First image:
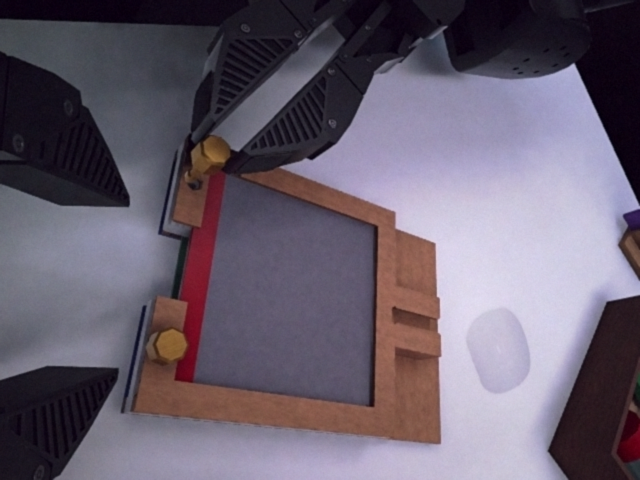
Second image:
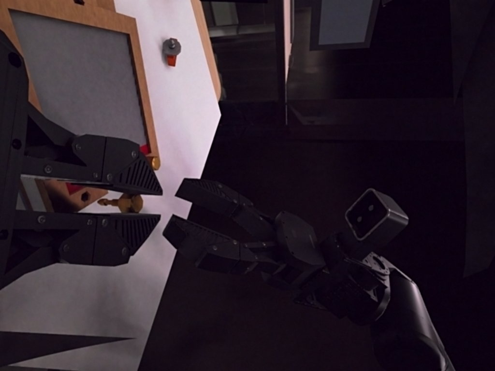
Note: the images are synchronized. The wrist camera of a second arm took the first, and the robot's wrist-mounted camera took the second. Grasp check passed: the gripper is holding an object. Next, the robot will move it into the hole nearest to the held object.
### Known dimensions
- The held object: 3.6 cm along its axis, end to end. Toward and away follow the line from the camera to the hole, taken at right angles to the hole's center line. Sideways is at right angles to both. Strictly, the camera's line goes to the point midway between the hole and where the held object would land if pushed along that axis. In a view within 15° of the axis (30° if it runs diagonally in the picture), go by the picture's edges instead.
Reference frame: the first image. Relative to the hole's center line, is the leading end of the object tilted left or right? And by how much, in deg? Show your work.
Leading end at x=187, y=180
30 mm back along its center line: x=211, y=155
If it were straight, that would be at x=209, y=155
The difference has a component of 1.2 px right
At about 2.24 px/mm, that's 1.2 / 2.24 = 0.5 mm
Its rear end leans asin(0.5 / 30) = 1° that way, so its leading end points left
So: Left, 1 deg

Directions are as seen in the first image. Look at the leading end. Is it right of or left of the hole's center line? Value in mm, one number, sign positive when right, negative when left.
-3.2

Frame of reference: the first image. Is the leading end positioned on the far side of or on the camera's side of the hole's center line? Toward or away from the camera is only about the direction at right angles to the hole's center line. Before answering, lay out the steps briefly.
The first image: leading end at x=187, y=180, hole at x=194, y=182
The second image: leading end at x=98, y=201, hole at x=85, y=197
Let g be the gap along the axis, d the offset away from the first image's camera, and s the offset to the right in the first image
s ≈ -3.2 mm
In the first image it looks -1.5 mm out along the axis: 0.52 g + 0.85 d + 0.01 s = -1.5
In the second image it looks 8.7 mm out along the axis: 0.73 g - 0.68 d - 0.02 s = 8.7
Solving: g = 6.5 mm, d = -5.7 mm
So: Camera's side
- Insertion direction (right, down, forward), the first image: [-0.55, 0.30, 0.78]
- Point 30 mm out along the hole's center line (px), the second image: x=119, y=199
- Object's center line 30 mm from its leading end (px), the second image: x=130, y=203
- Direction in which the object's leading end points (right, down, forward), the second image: [-0.98, -0.03, 0.21]
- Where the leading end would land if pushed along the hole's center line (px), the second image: x=91, y=201
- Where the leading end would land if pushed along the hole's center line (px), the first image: x=183, y=185

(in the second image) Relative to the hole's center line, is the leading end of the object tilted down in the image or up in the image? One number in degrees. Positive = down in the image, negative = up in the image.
1

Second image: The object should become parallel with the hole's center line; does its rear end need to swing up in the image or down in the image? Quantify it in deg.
Down, 1 deg
